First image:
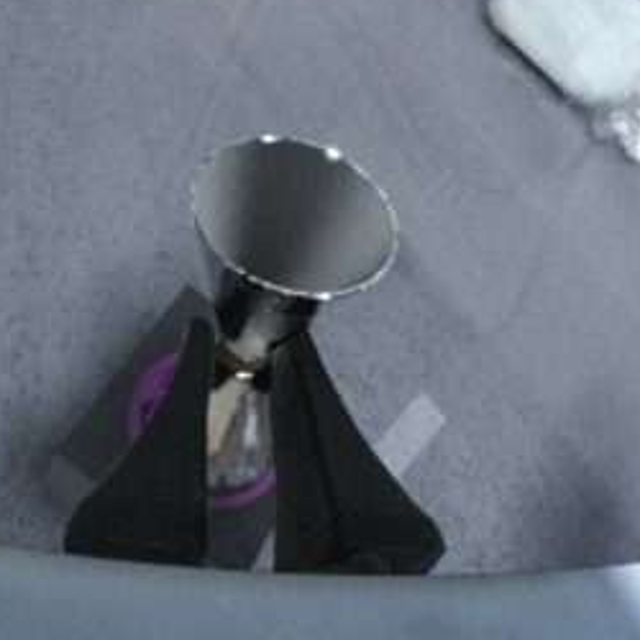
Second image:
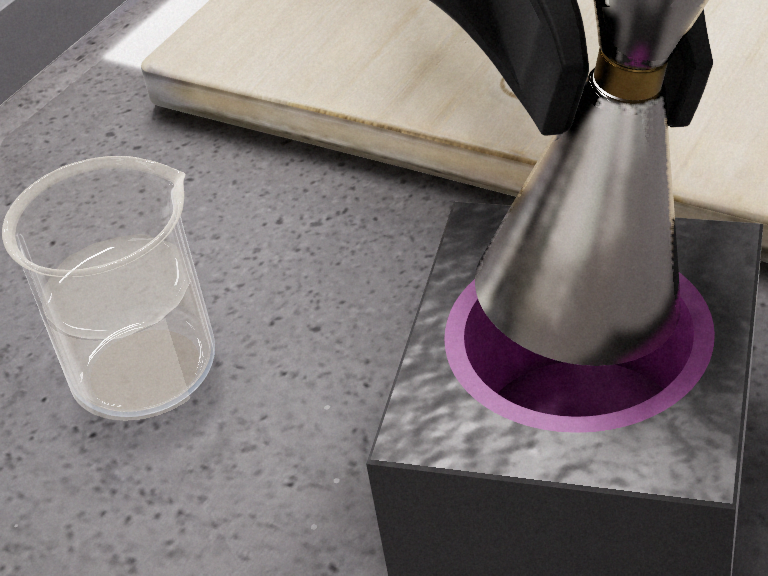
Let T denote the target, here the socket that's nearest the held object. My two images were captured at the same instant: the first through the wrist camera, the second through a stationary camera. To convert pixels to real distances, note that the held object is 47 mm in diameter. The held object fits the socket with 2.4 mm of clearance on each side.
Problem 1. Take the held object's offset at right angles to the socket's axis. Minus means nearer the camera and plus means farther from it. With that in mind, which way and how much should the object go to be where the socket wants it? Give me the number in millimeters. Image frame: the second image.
-5.8 mm
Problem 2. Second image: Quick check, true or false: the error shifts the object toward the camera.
False
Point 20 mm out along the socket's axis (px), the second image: (575, 266)
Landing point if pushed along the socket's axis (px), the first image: (205, 438)
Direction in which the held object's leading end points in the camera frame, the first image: [-0.20, 0.52, 0.83]
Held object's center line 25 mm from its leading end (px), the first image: (223, 402)
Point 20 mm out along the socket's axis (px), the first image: (231, 406)
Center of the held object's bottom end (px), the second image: (577, 291)
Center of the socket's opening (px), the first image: (211, 425)
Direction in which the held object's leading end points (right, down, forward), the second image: [-0.08, 0.72, 0.69]
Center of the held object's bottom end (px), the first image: (212, 432)
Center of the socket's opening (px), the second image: (577, 331)
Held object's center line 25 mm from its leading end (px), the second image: (597, 207)
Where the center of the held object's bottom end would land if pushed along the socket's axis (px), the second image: (578, 313)
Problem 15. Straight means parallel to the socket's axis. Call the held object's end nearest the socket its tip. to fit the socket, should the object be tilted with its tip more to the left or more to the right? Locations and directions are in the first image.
left
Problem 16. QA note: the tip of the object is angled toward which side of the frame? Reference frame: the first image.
Right
